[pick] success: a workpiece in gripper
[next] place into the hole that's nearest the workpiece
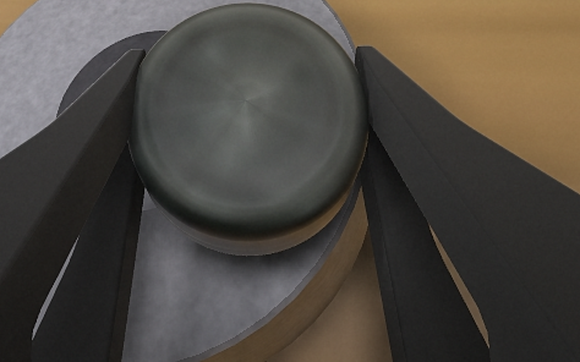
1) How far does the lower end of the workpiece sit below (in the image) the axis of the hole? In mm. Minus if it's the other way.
12.2

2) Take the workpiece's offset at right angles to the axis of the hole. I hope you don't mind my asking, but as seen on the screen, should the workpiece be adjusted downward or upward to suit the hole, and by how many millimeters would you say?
Upward, 12.2 mm

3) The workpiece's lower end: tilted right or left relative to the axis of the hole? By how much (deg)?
Left, 9.9°

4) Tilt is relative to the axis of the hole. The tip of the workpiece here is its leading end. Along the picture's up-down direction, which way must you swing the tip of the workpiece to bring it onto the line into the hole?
Downward
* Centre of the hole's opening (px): [144, 112]
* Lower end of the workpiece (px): [247, 136]
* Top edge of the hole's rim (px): [151, 31]
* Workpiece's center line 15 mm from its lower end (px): [246, 107]
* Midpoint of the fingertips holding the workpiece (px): [250, 71]
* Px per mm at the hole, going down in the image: 4.2
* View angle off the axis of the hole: 31.7°
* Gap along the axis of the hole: 10.8 mm
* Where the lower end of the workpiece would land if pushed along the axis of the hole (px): [258, 157]
